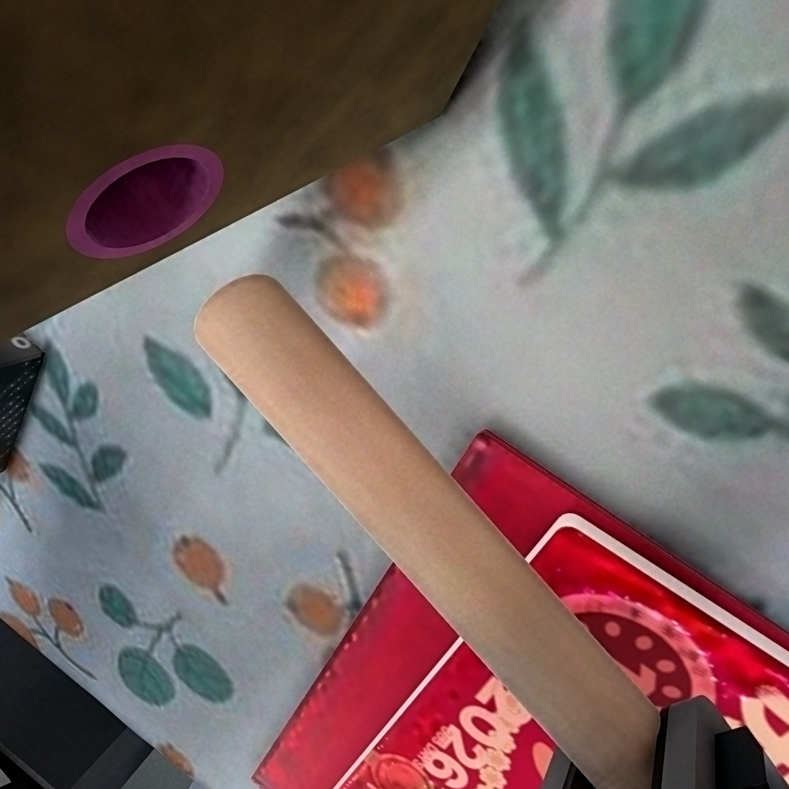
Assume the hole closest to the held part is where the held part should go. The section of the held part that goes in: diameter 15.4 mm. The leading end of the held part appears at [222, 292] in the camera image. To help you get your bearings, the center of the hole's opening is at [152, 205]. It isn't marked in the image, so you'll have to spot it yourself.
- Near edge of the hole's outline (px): [126, 173]
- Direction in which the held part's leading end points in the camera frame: [-0.66, -0.75, -0.02]
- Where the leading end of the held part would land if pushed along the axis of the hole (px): [161, 218]

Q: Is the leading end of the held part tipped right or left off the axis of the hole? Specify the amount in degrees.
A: 2.1° left

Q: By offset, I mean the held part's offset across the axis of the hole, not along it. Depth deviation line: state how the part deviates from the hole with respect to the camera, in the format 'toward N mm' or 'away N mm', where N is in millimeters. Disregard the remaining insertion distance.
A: away 4.4 mm

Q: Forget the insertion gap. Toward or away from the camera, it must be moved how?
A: Toward the camera
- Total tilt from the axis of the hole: 2.1°
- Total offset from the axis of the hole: 4.4 mm
